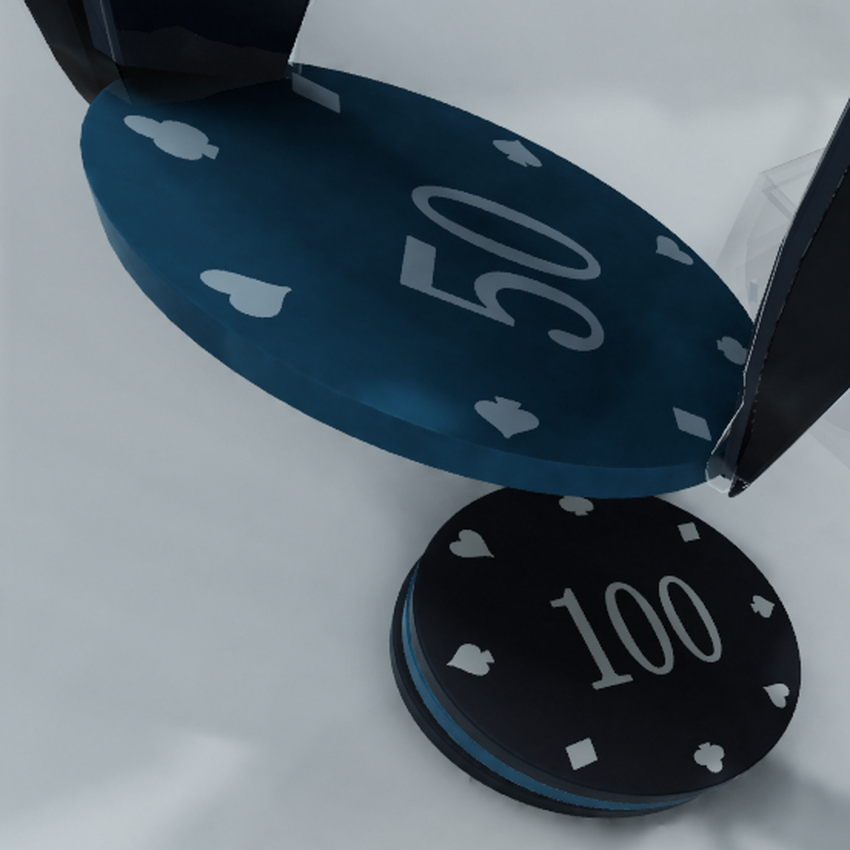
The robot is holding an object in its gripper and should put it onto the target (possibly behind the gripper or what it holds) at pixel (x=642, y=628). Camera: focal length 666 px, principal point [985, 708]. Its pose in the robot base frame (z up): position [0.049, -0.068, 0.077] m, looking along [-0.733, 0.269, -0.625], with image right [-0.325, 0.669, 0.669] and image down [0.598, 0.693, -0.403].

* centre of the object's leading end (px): [509, 303]
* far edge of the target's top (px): [686, 508]
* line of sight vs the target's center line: 36 deg
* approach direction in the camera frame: [-0.67, 0.40, 0.63]
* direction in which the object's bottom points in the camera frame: [-0.56, 0.50, 0.66]
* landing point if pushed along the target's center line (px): [455, 493]
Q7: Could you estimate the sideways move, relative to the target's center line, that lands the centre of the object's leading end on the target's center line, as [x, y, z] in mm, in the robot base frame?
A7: [-2.8, 20.3, 0.0]
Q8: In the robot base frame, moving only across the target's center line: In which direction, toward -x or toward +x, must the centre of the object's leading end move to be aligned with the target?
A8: -x
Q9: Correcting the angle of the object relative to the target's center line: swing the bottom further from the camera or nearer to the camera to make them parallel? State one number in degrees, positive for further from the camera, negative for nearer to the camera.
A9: +3
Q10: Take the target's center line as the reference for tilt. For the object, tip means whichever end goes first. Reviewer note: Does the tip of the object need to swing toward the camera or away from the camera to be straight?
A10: The tip needs to swing 3° away from the camera.
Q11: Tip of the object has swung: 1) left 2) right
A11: 2
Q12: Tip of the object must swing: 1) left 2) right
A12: 1
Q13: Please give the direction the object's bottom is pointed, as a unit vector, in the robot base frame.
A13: [-0.01, 0.15, -0.99]
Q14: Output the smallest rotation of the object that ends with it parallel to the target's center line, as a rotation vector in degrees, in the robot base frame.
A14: [-8, 0, 0]
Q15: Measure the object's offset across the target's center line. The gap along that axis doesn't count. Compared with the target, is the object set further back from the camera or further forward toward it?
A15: Further back
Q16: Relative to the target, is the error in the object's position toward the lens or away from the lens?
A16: Away from the lens
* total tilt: 8 deg
